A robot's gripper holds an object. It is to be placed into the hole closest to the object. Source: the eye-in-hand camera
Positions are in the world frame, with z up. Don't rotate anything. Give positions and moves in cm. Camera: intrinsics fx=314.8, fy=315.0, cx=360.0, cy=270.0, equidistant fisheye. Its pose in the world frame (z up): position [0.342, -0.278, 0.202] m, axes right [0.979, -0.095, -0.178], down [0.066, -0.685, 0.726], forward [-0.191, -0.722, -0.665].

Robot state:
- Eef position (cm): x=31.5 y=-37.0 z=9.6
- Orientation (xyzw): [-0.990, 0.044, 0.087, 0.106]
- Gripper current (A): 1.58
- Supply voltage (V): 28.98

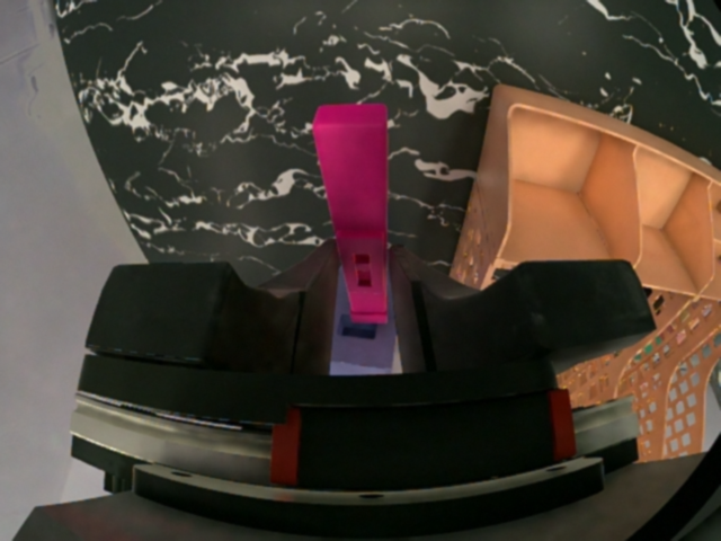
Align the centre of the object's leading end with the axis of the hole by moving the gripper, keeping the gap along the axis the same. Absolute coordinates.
x=30.7 y=-37.0 z=10.2
